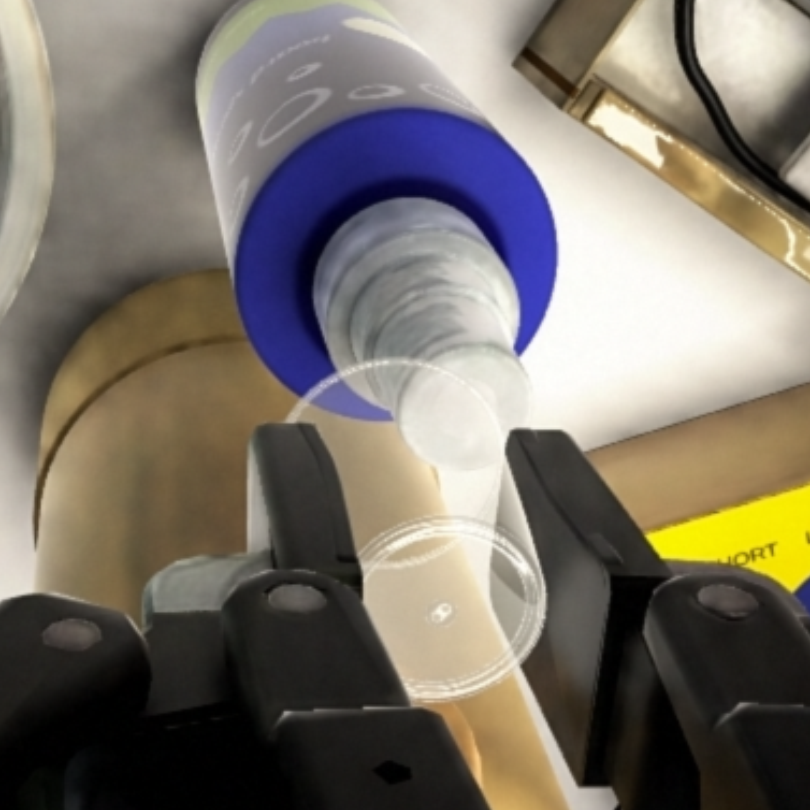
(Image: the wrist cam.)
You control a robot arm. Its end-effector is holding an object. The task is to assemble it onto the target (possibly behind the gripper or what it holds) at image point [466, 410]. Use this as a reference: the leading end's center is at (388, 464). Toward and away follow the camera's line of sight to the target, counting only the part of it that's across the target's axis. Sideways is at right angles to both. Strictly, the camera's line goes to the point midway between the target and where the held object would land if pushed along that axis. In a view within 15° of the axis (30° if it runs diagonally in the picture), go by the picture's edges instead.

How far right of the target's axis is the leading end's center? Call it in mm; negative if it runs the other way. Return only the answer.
-11.1
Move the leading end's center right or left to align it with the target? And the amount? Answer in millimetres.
11.1 mm right
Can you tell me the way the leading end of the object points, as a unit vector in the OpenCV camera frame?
[-0.05, -0.40, 0.92]
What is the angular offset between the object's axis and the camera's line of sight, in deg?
28
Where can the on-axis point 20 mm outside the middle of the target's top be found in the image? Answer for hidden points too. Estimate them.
(502, 482)
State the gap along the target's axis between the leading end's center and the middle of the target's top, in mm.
12.2
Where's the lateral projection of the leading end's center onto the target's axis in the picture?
(487, 452)
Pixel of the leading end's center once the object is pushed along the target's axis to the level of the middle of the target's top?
(373, 421)
